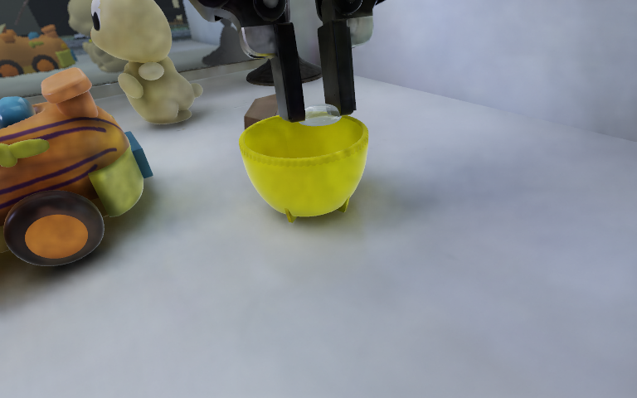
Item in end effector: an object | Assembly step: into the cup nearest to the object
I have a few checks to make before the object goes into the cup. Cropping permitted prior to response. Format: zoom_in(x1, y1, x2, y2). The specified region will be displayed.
zoom_in(180, 0, 480, 300)
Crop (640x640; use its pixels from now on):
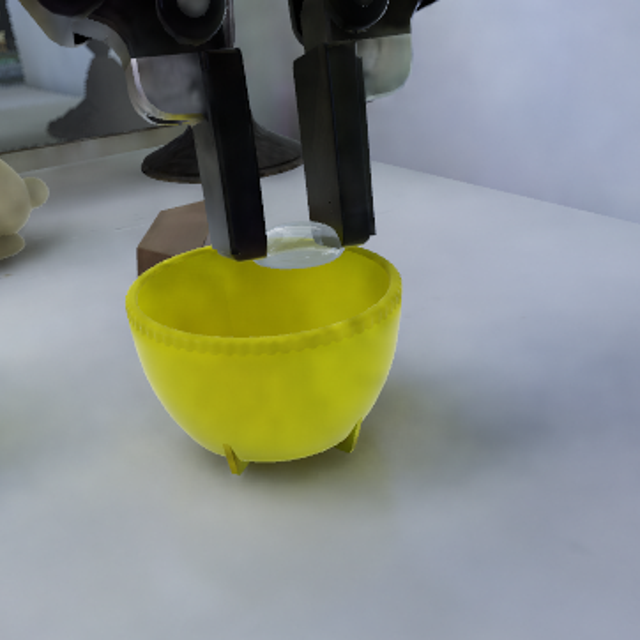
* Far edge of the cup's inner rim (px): (262, 239)
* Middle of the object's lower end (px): (298, 259)
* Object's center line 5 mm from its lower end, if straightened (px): (296, 236)
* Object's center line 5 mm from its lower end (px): (296, 235)
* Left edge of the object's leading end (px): (252, 263)
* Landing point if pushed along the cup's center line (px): (299, 275)
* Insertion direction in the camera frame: [0.06, 0.84, 0.55]
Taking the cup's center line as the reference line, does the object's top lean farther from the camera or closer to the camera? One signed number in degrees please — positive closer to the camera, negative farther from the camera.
-6
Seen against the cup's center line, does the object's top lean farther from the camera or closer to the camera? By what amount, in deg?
Farther, 6°
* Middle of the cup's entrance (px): (263, 280)
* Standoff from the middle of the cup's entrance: 3.6 mm
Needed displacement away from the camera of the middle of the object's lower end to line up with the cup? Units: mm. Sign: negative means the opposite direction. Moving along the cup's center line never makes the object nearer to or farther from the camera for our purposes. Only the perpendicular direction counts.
-1.4
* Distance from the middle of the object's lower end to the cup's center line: 7.8 mm
